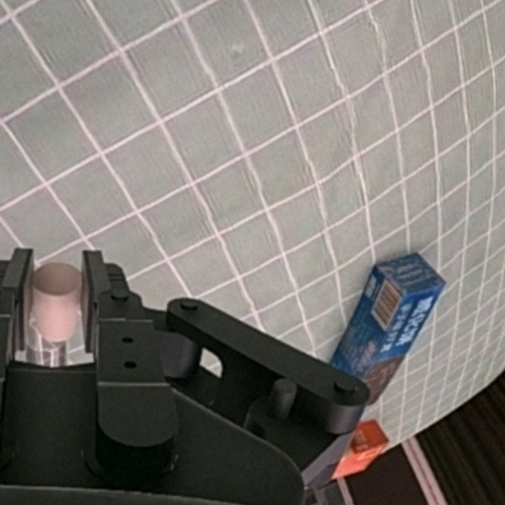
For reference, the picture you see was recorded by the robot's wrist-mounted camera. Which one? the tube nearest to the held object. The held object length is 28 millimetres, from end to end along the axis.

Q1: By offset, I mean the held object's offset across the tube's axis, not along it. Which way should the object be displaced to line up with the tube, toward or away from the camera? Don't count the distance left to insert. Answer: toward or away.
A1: away
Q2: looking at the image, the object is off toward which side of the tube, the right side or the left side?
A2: the right side
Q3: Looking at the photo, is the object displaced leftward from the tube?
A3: No
